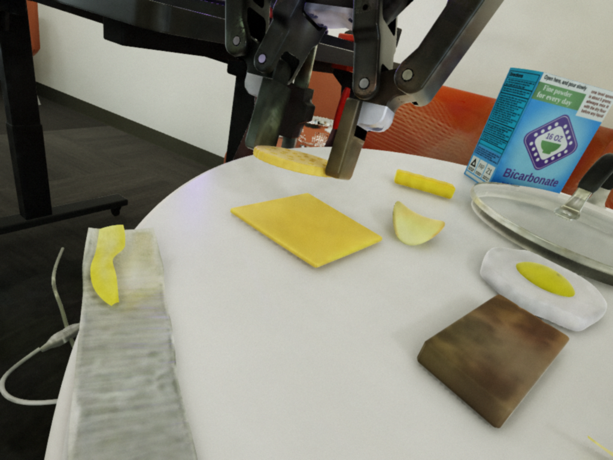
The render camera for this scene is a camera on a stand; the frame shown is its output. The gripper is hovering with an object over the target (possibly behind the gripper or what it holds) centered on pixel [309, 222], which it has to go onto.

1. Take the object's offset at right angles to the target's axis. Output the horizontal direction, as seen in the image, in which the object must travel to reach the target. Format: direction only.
right

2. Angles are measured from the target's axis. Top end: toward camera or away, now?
away

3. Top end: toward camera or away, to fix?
toward

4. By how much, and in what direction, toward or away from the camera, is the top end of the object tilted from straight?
8.3° away from the camera
